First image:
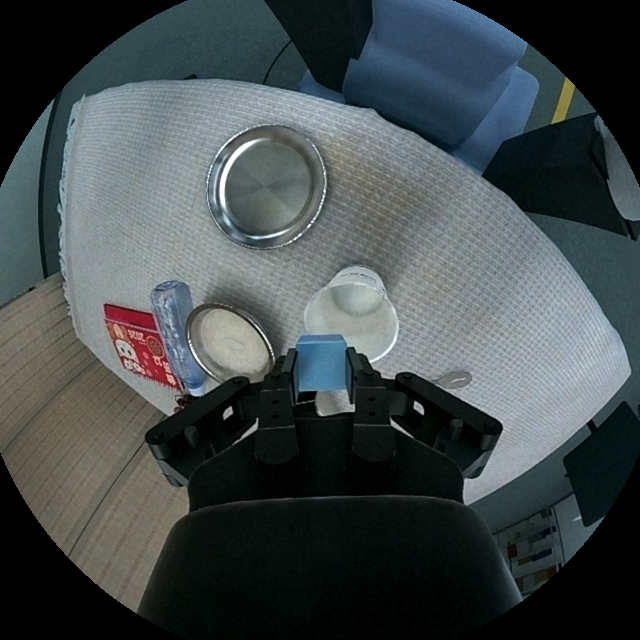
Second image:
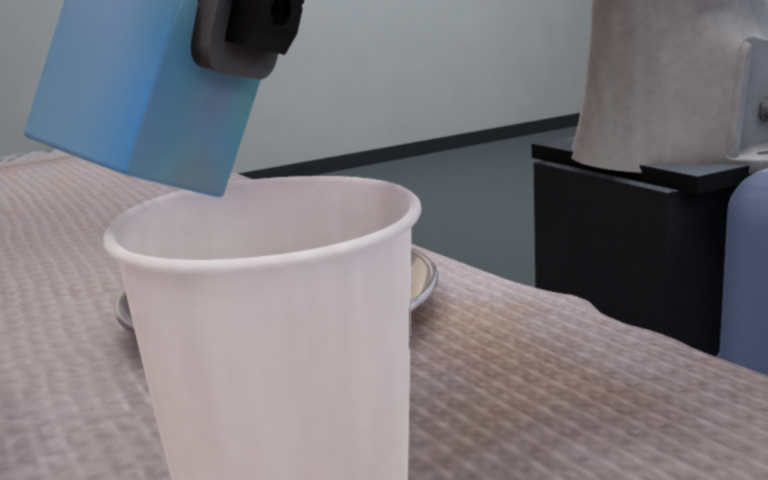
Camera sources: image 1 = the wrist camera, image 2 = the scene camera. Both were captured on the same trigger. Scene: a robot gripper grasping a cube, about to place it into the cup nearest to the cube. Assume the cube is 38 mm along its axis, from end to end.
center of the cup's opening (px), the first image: [350, 327]
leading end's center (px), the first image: [321, 354]
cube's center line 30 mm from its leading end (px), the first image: [321, 364]
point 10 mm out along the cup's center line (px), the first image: [349, 333]
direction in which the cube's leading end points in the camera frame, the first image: [0.00, -0.08, 1.00]
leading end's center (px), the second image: [125, 169]
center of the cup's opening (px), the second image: [259, 216]
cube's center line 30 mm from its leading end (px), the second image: [166, 39]
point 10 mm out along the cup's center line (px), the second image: [254, 174]
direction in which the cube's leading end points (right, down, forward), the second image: [-0.32, 0.95, 0.05]
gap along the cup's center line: 14 mm
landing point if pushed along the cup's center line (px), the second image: [135, 229]
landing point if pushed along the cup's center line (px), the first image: [324, 344]
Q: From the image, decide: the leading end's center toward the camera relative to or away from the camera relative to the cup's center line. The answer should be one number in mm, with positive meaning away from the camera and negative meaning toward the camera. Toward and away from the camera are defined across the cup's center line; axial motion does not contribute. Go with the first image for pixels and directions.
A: 23
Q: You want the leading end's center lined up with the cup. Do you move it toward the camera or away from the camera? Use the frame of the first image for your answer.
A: toward
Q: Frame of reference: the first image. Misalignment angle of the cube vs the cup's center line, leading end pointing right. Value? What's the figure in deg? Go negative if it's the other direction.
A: -6
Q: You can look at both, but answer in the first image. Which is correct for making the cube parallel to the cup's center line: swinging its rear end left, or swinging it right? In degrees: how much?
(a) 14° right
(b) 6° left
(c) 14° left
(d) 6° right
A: b
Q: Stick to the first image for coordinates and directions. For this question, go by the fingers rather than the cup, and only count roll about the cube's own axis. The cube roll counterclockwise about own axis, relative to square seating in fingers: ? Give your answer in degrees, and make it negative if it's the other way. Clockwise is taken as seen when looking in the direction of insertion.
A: 1
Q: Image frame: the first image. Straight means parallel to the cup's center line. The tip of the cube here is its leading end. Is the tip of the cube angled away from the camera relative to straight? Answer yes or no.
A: yes
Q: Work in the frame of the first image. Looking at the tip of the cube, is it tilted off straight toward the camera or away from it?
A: Away
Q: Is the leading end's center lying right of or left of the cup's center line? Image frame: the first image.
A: left
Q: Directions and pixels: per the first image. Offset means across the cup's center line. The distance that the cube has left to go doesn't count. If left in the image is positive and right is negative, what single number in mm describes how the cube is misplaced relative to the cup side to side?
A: +16 mm
